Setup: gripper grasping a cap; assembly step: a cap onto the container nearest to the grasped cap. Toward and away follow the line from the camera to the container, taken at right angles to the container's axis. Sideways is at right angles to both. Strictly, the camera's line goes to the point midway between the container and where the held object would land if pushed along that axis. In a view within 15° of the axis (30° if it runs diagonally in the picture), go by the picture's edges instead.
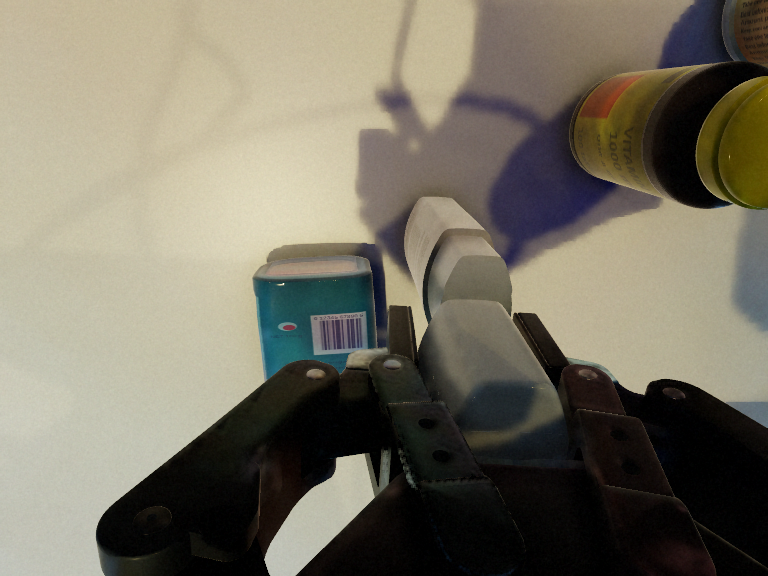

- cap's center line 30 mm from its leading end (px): (487, 436)
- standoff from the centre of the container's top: 0.026 m
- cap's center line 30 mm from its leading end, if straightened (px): (488, 433)
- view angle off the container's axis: 26°
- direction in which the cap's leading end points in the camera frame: [-0.04, -0.36, 0.93]
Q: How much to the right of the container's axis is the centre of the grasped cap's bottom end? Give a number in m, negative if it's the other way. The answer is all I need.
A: -0.011
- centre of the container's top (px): (475, 312)
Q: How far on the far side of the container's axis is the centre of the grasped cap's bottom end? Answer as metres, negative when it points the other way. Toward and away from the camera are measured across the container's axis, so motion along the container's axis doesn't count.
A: 0.003
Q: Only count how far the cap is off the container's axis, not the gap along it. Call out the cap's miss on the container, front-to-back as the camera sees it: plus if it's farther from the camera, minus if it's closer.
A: +3 mm
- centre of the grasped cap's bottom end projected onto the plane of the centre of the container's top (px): (448, 333)
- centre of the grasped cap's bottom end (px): (463, 370)
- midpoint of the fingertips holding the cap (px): (458, 335)
